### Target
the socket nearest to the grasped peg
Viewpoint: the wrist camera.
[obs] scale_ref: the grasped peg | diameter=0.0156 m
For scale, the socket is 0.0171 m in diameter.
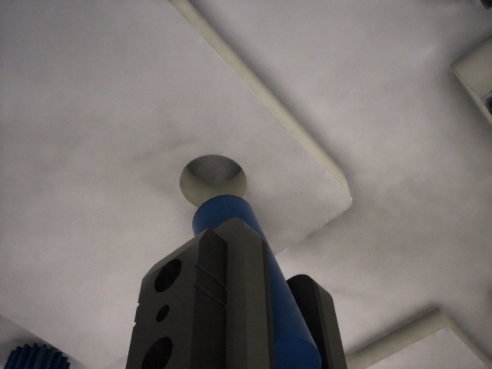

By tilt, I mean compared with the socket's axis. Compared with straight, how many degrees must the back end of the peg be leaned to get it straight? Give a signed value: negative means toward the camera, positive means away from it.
+7°

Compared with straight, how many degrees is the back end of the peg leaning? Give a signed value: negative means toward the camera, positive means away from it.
-7°

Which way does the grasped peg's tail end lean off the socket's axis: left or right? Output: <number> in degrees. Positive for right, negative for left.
+11

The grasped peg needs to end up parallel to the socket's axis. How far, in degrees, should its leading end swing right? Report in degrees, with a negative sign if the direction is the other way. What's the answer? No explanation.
+11

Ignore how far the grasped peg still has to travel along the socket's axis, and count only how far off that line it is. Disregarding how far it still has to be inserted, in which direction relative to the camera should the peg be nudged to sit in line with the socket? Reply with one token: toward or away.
toward

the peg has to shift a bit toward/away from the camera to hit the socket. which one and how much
toward, 3.6 mm

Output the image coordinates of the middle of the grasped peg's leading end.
(223, 221)

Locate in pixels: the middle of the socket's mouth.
(213, 183)

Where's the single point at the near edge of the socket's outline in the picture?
(214, 155)

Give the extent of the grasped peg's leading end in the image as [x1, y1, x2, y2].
[192, 193, 254, 248]

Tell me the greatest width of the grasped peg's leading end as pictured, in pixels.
64

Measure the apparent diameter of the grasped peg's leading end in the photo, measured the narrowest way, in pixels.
53

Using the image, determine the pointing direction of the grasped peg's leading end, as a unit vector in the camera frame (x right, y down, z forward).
[-0.22, -0.46, 0.86]

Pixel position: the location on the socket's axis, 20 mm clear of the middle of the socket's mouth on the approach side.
(210, 232)

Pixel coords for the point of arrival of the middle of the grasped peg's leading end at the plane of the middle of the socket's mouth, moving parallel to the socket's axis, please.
(224, 195)

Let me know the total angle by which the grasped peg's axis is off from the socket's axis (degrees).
13
